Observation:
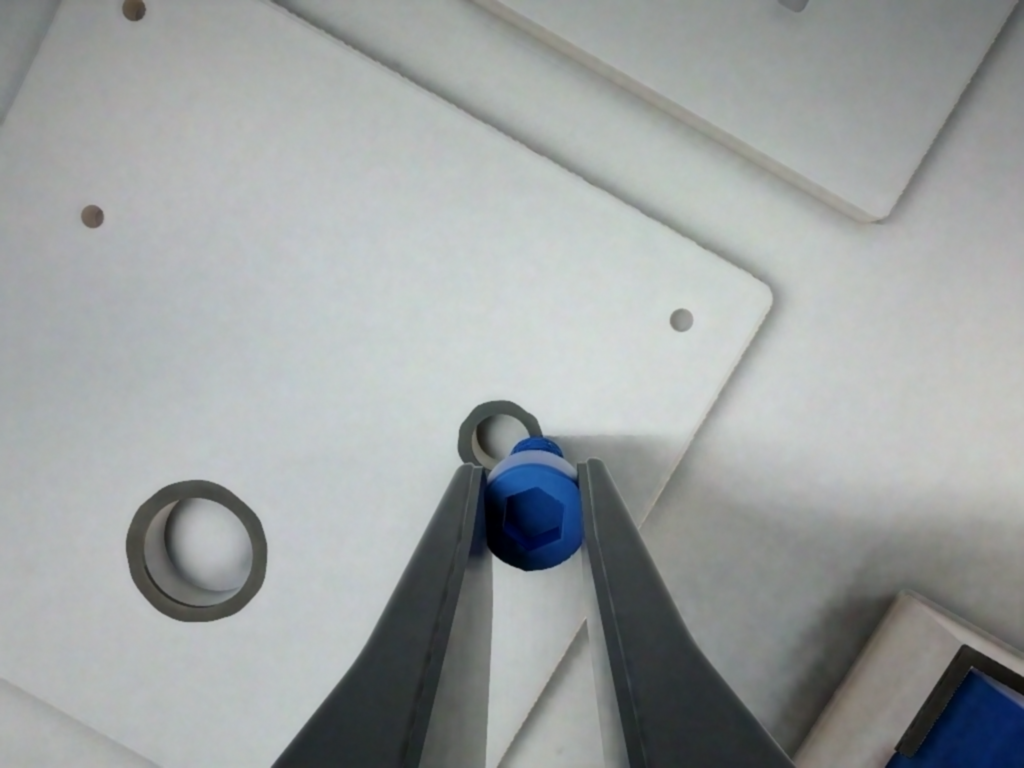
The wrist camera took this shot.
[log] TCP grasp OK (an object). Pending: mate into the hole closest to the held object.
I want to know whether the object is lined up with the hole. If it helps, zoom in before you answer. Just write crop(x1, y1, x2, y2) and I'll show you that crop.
crop(400, 320, 640, 560)
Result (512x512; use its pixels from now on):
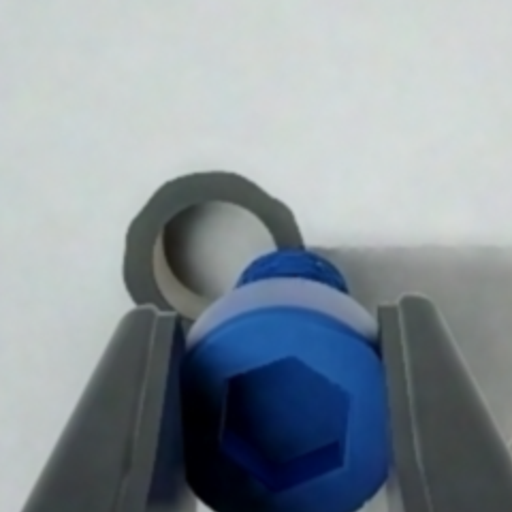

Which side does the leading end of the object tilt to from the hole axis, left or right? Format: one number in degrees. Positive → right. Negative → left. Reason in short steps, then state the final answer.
Leading end at [290, 305]
20 mm back along its center line: [286, 382]
If it were straight, that would be at [286, 370]
The difference has a component of 0.2 px right
At about 17.18 px/mm, that's 0.2 / 17.18 = 0.0 mm
Its back end leans asin(0.0 / 20) = 0° that way
Answer: 0

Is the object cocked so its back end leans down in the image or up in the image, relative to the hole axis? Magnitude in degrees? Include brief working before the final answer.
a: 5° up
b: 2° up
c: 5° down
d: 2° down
Leading end at [290, 305]
20 mm back along its center line: [286, 382]
If it were straight, that would be at [286, 370]
The difference has a component of 12.5 px down in the image
At about 16.87 px/mm, that's 12.5 / 16.87 = 0.7 mm
Its back end leans asin(0.7 / 20) = 2° that way, so its leading end points up in the image
Answer: d

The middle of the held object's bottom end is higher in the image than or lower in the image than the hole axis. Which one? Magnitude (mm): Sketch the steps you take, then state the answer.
Leading end at [290, 305], hole at [214, 264]
Gap along the axis ≈ 1.2 mm
Pushed straight in, it lands at [291, 302]
Its miss has a component of 37.9 px down in the image
Scale that way ≈ 14.26 px/mm
Offset = 37.9 / 14.26 = 2.7 mm
Answer: 2.7 mm lower
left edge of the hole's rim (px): [151, 263]
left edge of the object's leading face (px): [230, 305]
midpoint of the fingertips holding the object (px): [271, 335]
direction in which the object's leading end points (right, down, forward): [0.04, -0.14, 0.99]
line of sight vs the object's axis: 13°
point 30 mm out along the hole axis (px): [185, 357]
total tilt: 2°
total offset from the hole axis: 5.9 mm
